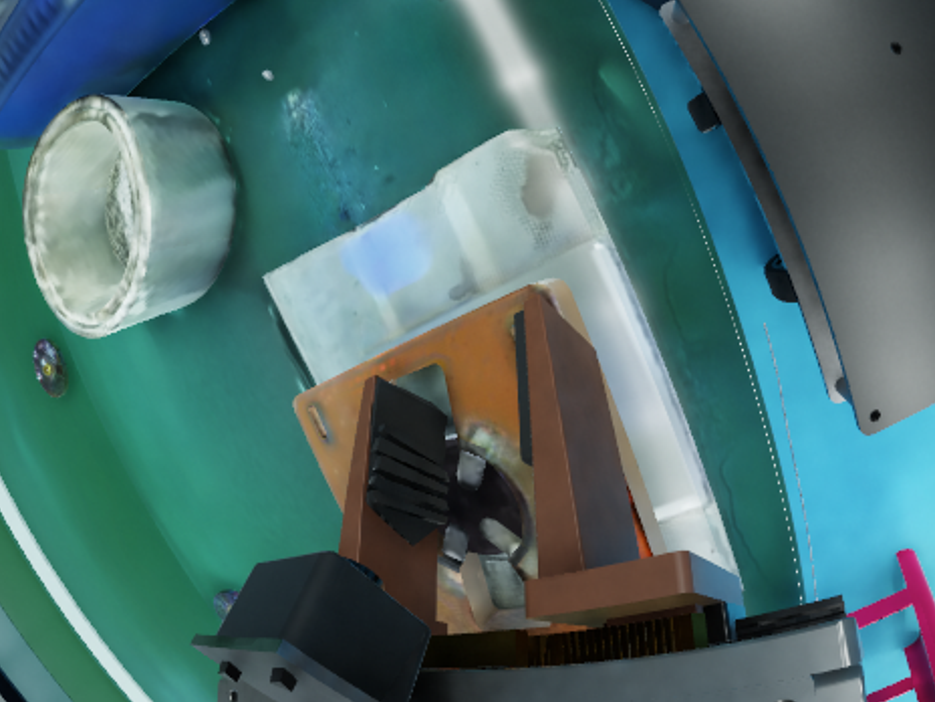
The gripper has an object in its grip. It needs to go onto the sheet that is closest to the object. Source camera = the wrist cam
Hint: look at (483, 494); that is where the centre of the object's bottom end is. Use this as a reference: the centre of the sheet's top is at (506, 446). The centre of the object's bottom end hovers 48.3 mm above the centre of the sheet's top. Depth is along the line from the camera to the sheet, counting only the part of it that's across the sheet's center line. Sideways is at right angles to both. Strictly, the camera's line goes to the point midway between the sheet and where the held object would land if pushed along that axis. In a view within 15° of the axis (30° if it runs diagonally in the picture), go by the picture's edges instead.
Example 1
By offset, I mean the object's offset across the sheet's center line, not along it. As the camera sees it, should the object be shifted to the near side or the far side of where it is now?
the far side
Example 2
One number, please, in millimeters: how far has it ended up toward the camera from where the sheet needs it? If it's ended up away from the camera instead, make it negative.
+6.5 mm
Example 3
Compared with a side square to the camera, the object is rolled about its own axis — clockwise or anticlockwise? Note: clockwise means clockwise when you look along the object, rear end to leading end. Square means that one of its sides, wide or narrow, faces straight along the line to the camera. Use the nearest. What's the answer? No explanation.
clockwise
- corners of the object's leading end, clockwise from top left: (312, 385), (563, 272), (686, 610), (432, 631)
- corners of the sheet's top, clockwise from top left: (253, 282), (549, 108), (745, 591), (477, 658)
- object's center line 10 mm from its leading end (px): (468, 508)
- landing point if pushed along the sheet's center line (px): (510, 432)
